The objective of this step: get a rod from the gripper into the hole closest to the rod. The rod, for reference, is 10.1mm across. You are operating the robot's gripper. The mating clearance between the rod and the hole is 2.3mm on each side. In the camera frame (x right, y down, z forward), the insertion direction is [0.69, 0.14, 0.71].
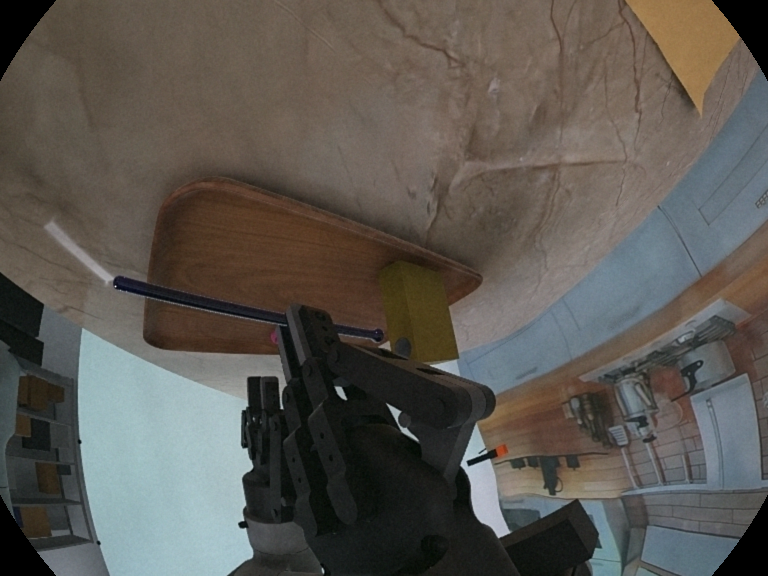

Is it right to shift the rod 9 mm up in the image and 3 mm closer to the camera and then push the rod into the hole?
Not yet. That move goes the wrong way. Tilt the rod's tail end 4.6° down in the image, pivoting on its leading end. Move the rod 9 mm down in the image and 3 mm closer to the camera. Then guide it straight in.
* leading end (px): (381, 336)
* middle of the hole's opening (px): (402, 348)
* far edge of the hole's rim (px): (395, 348)
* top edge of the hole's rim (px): (402, 338)
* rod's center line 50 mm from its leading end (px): (321, 326)
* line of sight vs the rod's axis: 43.5°
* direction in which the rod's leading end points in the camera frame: [0.67, 0.22, 0.71]
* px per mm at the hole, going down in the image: 1.4
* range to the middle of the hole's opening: 21.8 cm
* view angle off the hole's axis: 39.8°
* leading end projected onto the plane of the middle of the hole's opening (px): (400, 336)
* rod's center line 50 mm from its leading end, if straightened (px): (320, 333)
